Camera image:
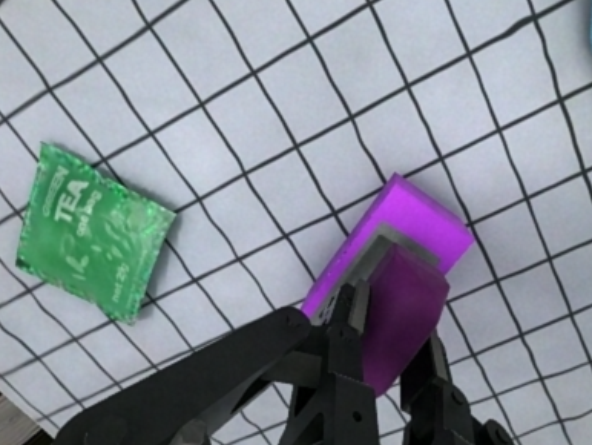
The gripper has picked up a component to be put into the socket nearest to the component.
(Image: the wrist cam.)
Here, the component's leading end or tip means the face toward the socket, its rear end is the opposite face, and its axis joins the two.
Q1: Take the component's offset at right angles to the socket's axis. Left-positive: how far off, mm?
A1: -8.0 mm
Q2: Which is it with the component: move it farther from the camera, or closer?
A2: Move it farther from the camera, 2.4 mm.
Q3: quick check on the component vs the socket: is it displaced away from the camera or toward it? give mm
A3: toward the camera, 2.4 mm
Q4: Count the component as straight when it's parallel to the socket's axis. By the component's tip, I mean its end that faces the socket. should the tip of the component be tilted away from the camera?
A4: no
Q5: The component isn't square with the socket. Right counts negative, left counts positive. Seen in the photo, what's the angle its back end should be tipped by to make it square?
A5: 3.8°
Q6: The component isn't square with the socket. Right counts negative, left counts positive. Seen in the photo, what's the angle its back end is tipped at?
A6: -3.8°
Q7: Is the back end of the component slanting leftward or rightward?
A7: It slants rightward.
